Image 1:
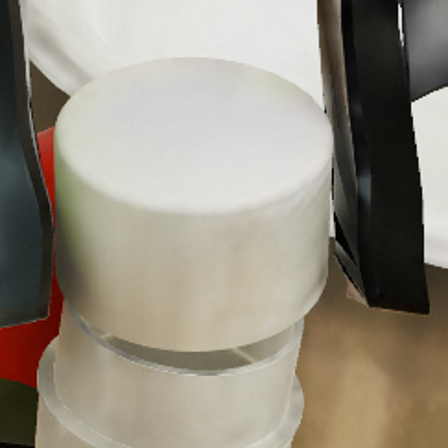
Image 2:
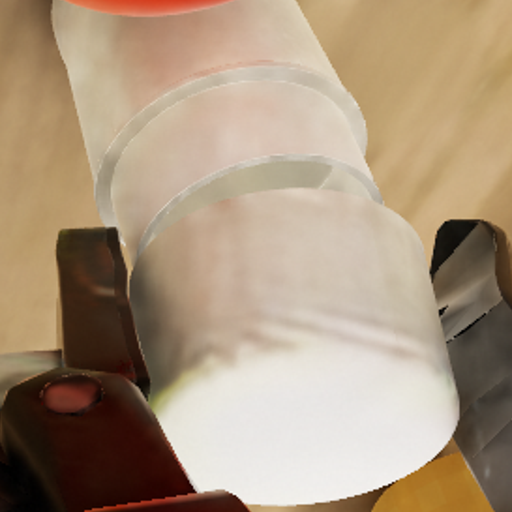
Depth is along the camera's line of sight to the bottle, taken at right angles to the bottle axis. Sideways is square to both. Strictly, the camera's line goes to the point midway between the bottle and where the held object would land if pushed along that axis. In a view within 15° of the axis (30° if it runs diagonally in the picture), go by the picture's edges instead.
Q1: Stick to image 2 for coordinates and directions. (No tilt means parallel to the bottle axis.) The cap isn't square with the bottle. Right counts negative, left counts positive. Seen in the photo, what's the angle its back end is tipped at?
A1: 9°

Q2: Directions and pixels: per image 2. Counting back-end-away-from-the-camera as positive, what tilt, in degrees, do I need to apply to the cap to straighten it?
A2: -2 degrees

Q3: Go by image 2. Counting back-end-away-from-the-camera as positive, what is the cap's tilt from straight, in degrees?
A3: 2 degrees
